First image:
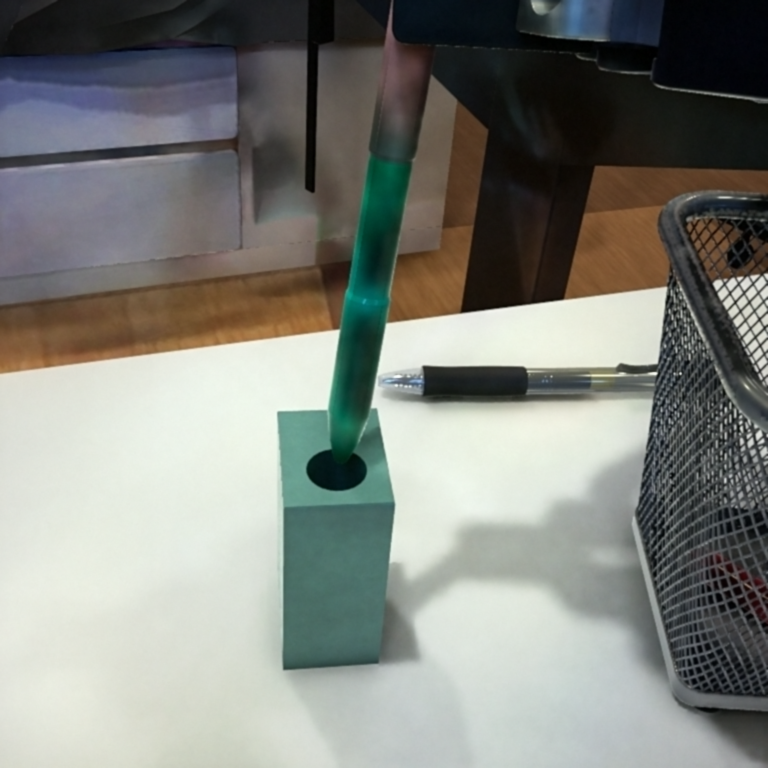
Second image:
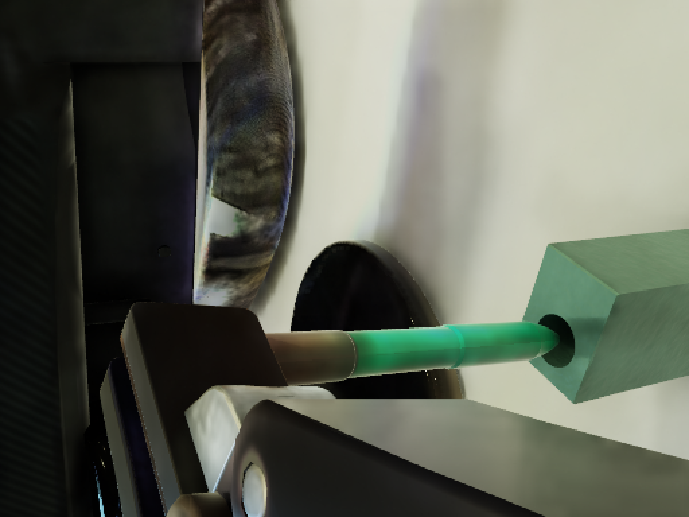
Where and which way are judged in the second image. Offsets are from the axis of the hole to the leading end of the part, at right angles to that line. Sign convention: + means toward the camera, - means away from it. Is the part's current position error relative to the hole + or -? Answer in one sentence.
The error is +.

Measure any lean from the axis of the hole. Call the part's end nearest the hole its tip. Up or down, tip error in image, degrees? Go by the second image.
Down 4°

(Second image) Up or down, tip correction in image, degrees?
Up 4°

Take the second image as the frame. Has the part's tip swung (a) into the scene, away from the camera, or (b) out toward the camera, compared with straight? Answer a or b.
a

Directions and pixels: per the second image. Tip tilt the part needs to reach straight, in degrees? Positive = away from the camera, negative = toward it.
-13°
